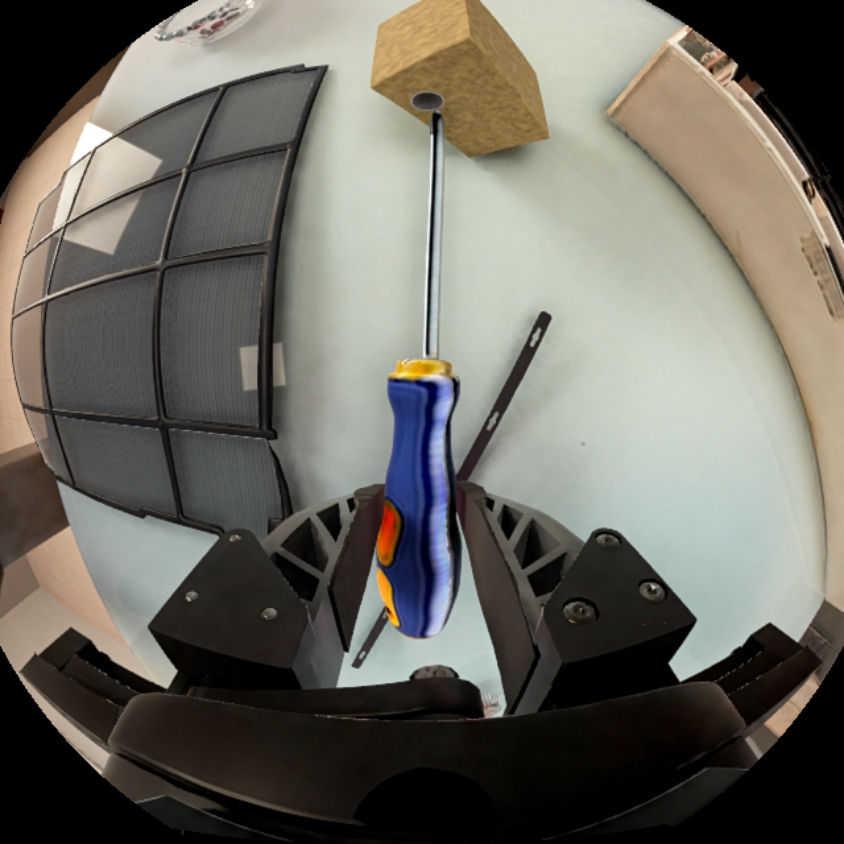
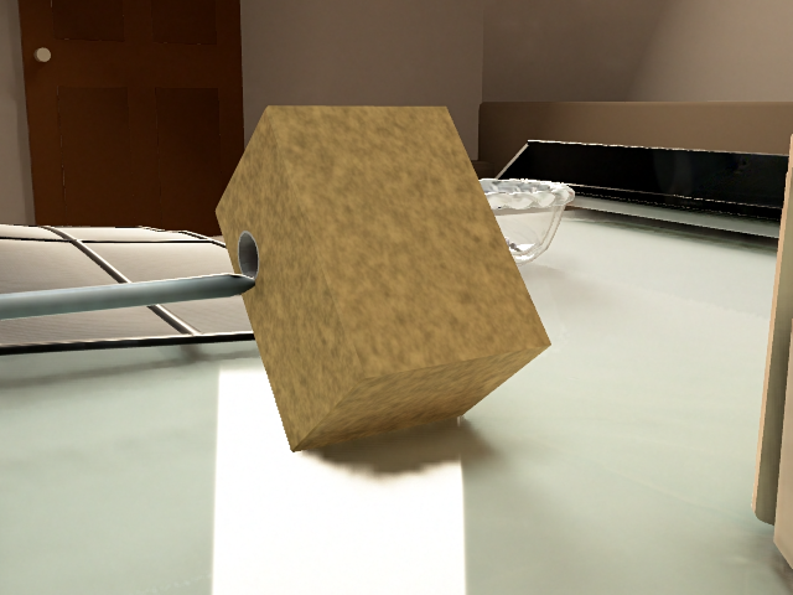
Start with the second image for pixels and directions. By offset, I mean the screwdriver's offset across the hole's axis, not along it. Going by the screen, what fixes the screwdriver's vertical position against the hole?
Bring it higher

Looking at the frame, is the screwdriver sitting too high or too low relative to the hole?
Too low

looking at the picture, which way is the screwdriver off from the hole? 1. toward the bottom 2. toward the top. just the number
1

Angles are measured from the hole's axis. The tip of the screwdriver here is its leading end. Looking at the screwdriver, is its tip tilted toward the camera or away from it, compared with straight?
toward

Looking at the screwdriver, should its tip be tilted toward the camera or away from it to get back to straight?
away

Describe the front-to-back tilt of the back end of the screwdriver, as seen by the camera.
Leaning away from the camera

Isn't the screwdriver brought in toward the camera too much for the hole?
Yes
